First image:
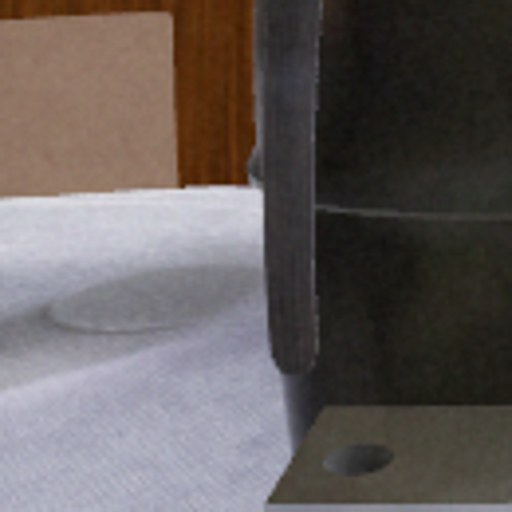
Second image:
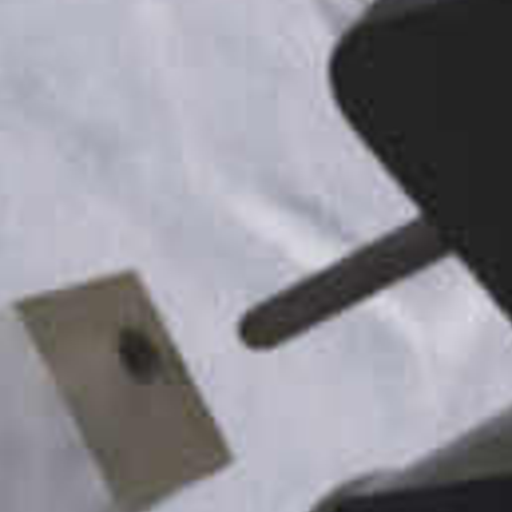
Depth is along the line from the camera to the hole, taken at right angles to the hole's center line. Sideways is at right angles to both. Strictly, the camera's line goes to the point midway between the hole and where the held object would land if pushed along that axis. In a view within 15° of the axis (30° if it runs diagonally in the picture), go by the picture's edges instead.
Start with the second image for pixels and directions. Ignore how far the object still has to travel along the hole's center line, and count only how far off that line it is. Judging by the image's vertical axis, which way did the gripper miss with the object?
Down
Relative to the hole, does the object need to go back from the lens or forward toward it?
Forward toward the lens, 6 mm.
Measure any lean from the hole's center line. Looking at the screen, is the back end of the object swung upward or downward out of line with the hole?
downward
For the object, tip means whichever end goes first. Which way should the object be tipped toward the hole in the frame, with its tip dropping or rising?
dropping
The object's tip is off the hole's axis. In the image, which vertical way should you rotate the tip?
Down
